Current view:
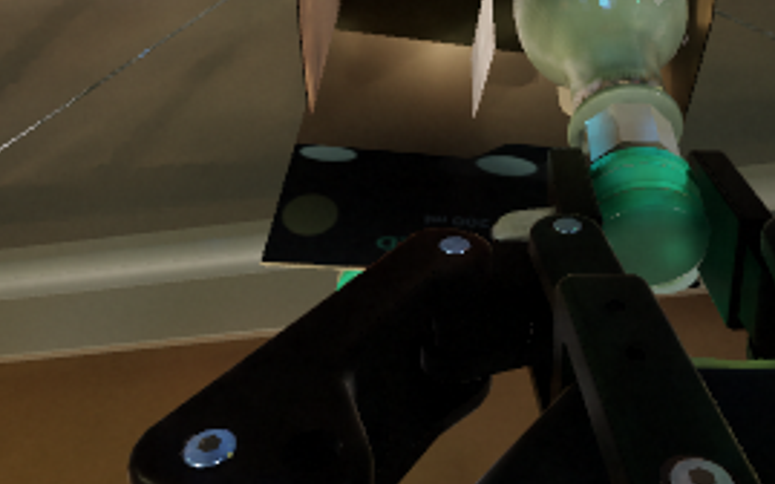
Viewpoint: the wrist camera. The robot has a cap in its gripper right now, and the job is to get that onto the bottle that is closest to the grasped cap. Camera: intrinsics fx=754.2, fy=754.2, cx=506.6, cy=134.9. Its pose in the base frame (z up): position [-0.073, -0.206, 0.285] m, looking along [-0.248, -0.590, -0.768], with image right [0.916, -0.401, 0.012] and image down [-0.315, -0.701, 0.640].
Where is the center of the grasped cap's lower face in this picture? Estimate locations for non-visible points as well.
[635, 191]
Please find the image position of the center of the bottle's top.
[634, 175]
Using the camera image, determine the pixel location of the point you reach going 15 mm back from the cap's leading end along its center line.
[645, 244]
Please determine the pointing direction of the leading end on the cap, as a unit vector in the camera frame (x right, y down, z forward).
[-0.01, -0.65, 0.76]
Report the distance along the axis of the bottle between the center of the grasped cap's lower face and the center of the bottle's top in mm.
3 mm
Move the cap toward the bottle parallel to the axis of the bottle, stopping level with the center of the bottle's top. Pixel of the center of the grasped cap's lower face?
[633, 181]
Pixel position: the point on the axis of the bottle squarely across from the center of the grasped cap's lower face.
[636, 185]
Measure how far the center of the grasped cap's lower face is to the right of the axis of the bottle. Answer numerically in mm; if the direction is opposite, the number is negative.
0
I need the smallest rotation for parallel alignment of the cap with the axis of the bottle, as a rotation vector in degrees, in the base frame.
[0, 1, 0]
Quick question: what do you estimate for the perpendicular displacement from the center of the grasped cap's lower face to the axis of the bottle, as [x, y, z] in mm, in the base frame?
[0.7, 1.6, 0.0]
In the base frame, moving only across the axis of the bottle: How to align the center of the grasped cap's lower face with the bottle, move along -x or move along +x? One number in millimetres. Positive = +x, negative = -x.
1
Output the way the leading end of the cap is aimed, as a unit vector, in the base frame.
[0.01, 0.01, -1.00]
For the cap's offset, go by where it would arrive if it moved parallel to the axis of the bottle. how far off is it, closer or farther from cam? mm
farther, 2 mm
